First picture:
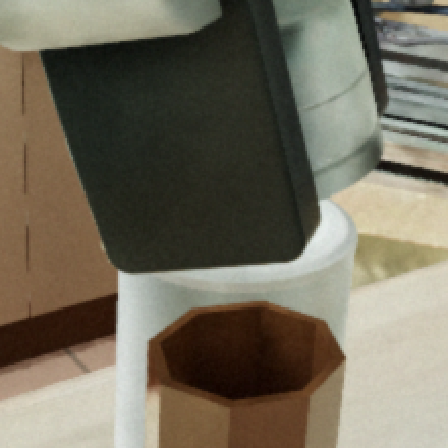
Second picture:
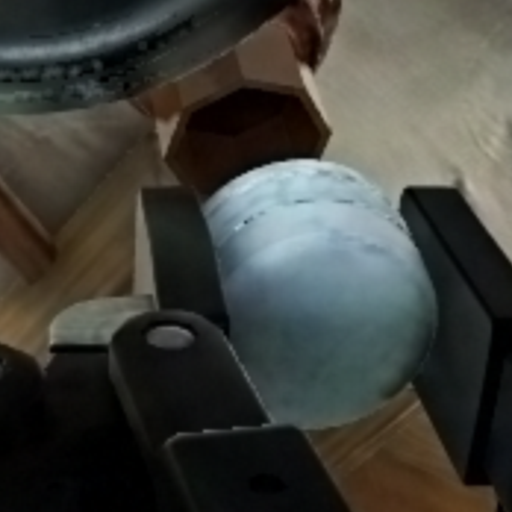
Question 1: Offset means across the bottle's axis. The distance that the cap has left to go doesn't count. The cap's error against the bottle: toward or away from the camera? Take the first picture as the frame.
Away
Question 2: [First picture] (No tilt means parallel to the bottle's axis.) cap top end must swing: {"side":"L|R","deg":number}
{"side":"R","deg":14}
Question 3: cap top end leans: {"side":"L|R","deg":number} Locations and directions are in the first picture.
{"side":"L","deg":14}
